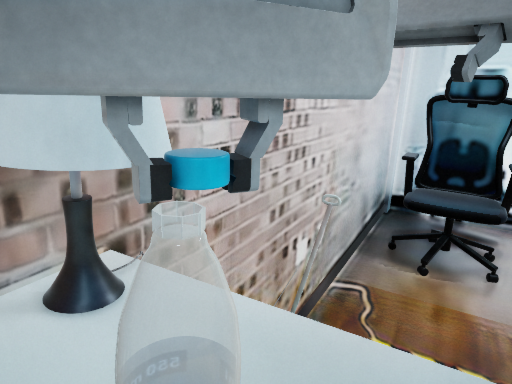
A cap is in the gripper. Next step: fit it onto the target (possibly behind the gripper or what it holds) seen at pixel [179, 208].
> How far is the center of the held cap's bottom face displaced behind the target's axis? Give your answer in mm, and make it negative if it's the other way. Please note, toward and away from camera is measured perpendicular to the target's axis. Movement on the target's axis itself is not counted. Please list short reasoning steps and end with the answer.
Lower end at [197, 182], target at [179, 208]
Gap along the axis ≈ 12.2 mm
Pushed straight on, it lands at [197, 206]
Its miss has a component of 1.5 px away from the viewer
Scale that way ≈ 0.64 px/mm
Offset = 1.5 / 0.64 = 2.3 mm
Answer: 2.3

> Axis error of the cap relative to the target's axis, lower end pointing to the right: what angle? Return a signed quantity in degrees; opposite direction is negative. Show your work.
Lower end at [197, 182]
10 mm back along its center line: [197, 162]
If it were straight, that would be at [197, 162]
The difference has a component of 0.4 px to the left
At about 2.11 px/mm, that's 0.4 / 2.11 = 0.2 mm
Its rear end leans asin(0.2 / 10) = 1° that way, so its lower end points to the right
Answer: 1

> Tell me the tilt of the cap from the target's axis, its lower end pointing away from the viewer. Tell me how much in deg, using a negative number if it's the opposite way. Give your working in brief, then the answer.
If it were straight, the cap would be seen about 76° from end-on
It's seen about 76° from end-on
Its rear end leans 76 - 76 = 0°
Answer: 0

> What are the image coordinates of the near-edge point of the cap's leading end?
[198, 191]

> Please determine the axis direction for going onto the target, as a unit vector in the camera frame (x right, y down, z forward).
[-0.05, 0.96, 0.27]

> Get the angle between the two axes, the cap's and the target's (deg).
1°
